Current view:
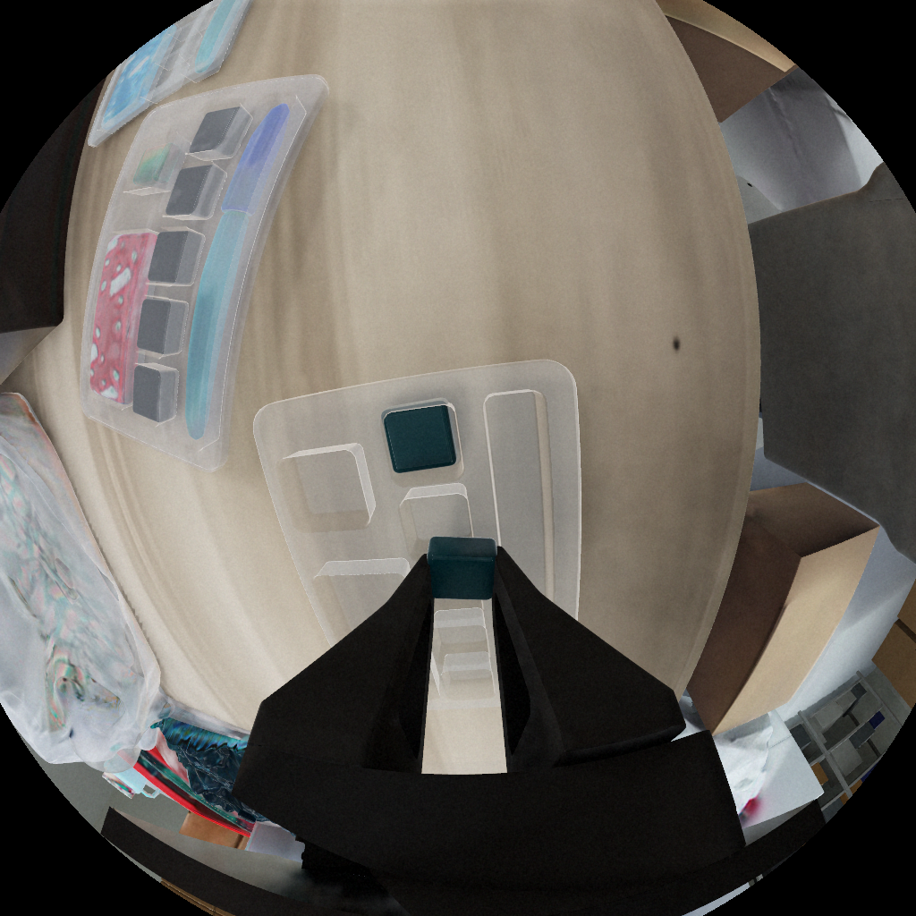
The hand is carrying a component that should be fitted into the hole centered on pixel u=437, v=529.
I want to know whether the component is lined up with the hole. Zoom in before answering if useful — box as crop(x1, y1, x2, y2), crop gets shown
crop(360, 430, 560, 630)
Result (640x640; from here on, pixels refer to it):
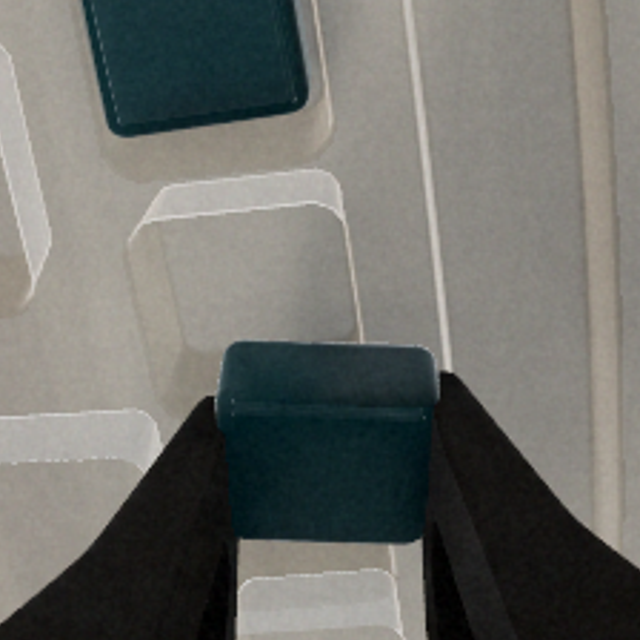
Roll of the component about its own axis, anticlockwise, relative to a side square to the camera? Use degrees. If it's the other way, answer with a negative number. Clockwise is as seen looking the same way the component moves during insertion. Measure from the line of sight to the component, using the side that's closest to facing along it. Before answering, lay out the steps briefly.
Across its leading end, its midline runs from [227, 406] to [428, 413]
Square to the camera, that would run from [227, 406] to [428, 413]
So it's rolled about 0°
Answer: 0
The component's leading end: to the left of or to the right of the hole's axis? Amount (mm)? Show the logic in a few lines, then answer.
Leading end at [328, 410], hole at [248, 318]
Gap along the axis ≈ 3.5 mm
Pushed straight in, it lands at [328, 392]
Its miss has a component of 87.6 px to the right
Scale that way ≈ 9.85 px/mm
Offset = 87.6 / 9.85 = 8.9 mm
Answer: 8.9 mm right
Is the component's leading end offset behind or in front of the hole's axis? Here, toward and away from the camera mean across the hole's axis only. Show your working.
Leading end at [328, 410], hole at [248, 318]
Gap along the axis ≈ 3.5 mm
Pushed straight in, it lands at [328, 392]
Its miss has a component of 64.7 px away from the viewer
Scale that way ≈ 8.42 px/mm
Offset = 64.7 / 8.42 = 7.7 mm
Answer: behind
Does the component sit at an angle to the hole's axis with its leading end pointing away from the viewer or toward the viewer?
toward
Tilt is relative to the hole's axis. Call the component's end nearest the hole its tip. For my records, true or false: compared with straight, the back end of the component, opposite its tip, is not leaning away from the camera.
False
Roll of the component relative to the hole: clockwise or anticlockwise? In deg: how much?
9° clockwise
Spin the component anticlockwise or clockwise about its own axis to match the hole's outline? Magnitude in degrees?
9° anticlockwise
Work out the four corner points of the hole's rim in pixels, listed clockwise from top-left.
[118, 224], [344, 200], [372, 404], [162, 422]
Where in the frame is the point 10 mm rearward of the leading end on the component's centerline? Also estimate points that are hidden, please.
[325, 483]
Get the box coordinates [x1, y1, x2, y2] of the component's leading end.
[224, 330, 436, 481]
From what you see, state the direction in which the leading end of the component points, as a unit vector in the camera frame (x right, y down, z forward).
[0.04, -0.46, 0.89]
